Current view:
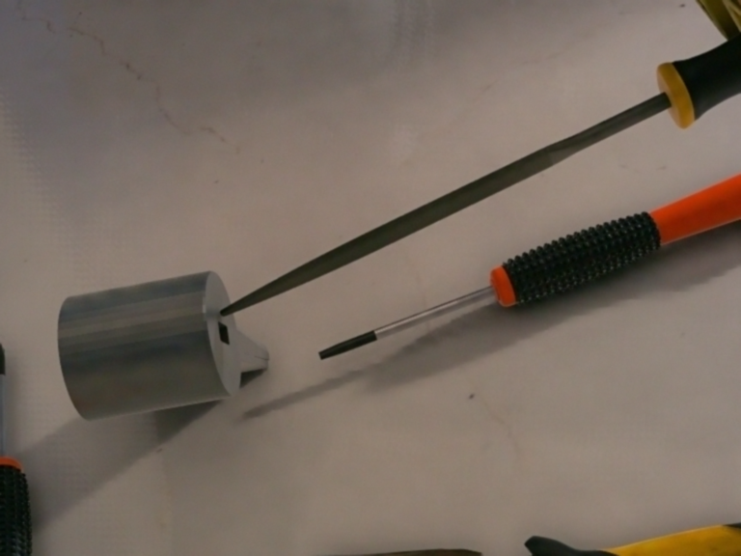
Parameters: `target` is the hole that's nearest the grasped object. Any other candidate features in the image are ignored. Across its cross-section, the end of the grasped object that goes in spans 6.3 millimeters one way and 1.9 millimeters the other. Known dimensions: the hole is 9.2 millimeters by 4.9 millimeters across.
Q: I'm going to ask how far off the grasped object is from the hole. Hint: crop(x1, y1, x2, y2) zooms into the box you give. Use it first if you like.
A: crop(180, 250, 340, 410)
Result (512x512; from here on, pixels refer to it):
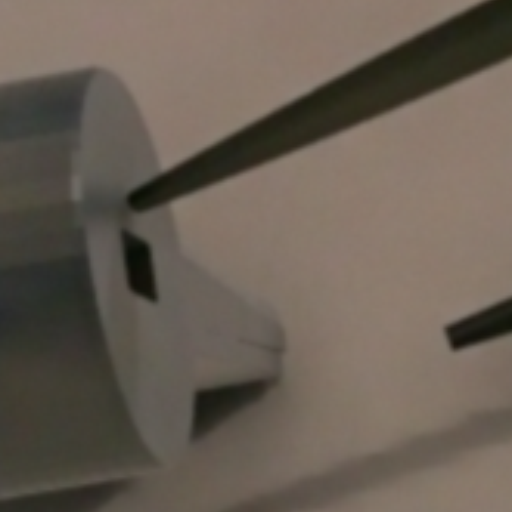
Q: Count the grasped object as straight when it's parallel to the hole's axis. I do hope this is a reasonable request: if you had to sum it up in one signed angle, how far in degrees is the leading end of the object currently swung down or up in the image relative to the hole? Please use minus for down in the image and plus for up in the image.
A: -15.2°
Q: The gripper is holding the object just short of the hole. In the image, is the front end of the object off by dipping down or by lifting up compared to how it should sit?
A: down
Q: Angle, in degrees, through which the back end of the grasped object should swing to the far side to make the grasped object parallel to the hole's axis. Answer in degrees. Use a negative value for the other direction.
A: 0.9
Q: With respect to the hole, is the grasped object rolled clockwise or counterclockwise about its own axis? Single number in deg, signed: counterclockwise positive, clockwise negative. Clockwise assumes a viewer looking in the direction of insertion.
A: -13.1
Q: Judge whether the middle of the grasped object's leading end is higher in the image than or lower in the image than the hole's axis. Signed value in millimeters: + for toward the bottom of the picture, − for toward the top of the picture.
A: -5
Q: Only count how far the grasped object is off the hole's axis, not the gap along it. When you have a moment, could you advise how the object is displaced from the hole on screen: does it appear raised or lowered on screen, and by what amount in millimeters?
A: Raised, 5 mm
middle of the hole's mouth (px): (139, 266)
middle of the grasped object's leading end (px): (130, 204)
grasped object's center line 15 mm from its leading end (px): (311, 118)
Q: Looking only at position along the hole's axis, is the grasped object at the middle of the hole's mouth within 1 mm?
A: yes
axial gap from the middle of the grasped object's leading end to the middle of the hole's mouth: 0 mm
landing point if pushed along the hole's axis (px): (126, 205)
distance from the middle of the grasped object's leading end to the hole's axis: 5 mm
